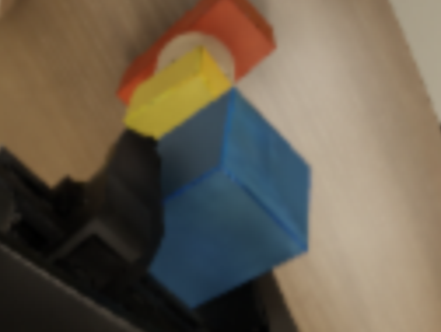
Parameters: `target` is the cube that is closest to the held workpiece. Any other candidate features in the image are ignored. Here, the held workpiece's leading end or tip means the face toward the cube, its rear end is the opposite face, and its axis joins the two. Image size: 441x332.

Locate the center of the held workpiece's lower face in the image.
(182, 184)
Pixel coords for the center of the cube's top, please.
(186, 132)
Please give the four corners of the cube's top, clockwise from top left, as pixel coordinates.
(120, 121), (197, 69), (252, 143), (175, 190)
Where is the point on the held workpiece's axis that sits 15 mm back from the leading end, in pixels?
(173, 223)
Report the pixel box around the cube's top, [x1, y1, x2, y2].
[120, 69, 252, 190]
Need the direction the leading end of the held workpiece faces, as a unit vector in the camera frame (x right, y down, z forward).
[0.24, -0.53, 0.81]
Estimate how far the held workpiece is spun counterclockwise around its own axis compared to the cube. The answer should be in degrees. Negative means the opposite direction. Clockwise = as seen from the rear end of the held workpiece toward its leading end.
6
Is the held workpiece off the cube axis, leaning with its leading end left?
no
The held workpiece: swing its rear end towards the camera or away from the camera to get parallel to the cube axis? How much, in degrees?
12 degrees towards
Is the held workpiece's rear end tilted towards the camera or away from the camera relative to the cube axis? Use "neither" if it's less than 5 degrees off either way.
away
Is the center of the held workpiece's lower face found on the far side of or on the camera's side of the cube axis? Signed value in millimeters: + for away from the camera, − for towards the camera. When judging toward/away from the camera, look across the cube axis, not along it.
-2.6
